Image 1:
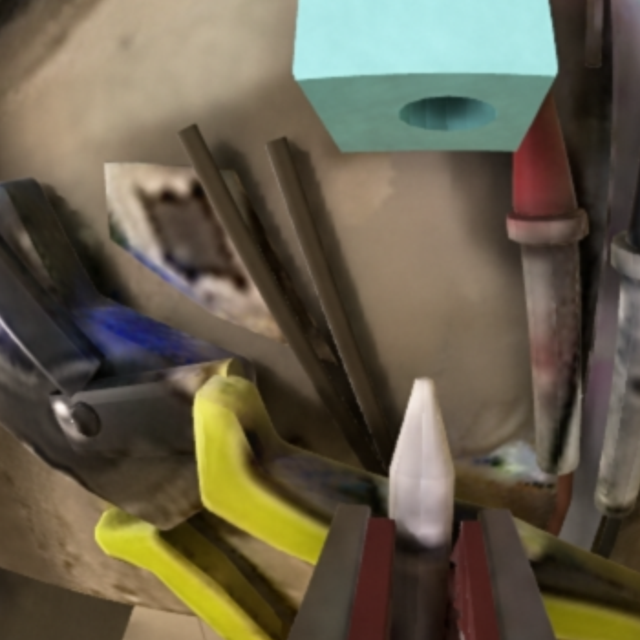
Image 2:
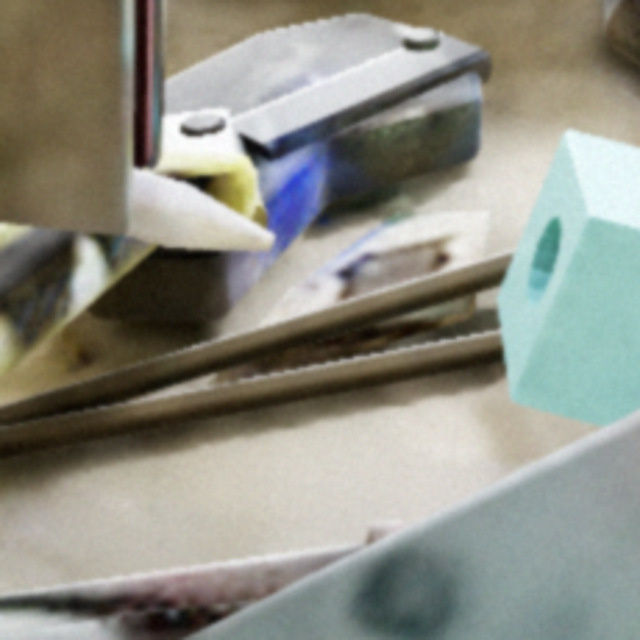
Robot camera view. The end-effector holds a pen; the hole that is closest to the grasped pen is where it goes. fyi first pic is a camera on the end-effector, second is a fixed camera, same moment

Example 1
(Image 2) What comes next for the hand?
Move the pen 6 mm toward the top of the picture and 5 mm nearer to the camera. Then slide it straight in.
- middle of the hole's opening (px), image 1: [448, 114]
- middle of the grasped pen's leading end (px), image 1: [424, 377]
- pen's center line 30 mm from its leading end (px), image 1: [416, 611]
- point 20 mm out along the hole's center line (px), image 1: [450, 318]
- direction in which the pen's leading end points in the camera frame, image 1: [0.01, -1.00, 0.05]
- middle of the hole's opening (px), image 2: [543, 261]
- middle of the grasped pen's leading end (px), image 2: [273, 243]
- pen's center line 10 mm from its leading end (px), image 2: [183, 217]
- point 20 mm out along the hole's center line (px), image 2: [353, 210]
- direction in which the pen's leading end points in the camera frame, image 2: [0.96, 0.28, -0.02]
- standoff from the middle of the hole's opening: 27 mm
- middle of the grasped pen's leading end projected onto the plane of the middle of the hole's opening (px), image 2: [517, 309]
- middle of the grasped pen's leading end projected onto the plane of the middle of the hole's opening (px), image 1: [424, 138]

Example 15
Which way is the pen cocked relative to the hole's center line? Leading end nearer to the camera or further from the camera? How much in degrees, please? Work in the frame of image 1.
further, 1 degree

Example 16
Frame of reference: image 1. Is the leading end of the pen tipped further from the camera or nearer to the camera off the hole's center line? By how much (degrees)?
further, 1 degree
